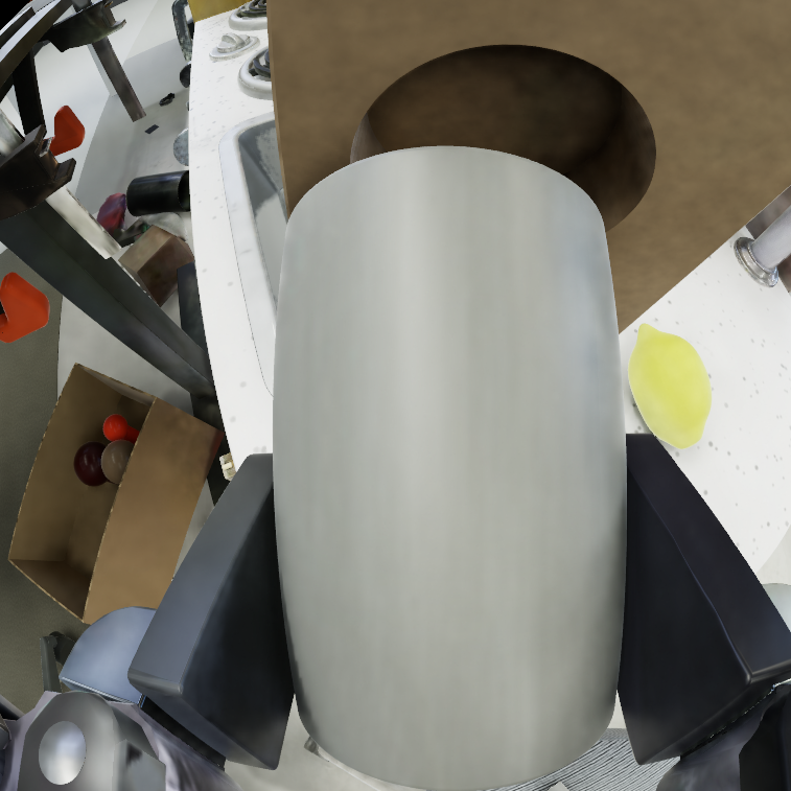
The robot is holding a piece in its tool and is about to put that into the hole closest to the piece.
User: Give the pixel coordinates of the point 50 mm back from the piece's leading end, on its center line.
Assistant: [453, 613]
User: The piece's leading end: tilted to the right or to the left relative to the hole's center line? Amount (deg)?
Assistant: 0 deg
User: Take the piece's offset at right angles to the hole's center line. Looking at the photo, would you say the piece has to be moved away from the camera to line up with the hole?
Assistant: No
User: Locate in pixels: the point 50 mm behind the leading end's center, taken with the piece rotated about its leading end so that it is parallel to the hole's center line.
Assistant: [448, 634]
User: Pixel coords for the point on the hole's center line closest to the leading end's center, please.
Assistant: [511, 223]
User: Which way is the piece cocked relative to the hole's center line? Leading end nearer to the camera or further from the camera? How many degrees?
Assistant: Nearer, 11 deg
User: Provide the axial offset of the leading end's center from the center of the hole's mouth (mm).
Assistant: 10.3 mm
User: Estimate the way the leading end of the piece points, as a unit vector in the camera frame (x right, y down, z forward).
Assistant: [-0.03, -1.00, 0.02]
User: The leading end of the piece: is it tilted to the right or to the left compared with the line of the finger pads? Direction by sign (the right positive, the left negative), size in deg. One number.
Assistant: 1
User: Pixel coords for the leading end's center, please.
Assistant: [444, 240]
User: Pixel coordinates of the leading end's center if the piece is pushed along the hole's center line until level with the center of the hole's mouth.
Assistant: [444, 192]
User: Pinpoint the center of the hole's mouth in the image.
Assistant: [505, 175]
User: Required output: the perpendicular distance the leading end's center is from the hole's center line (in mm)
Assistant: 9.6 mm
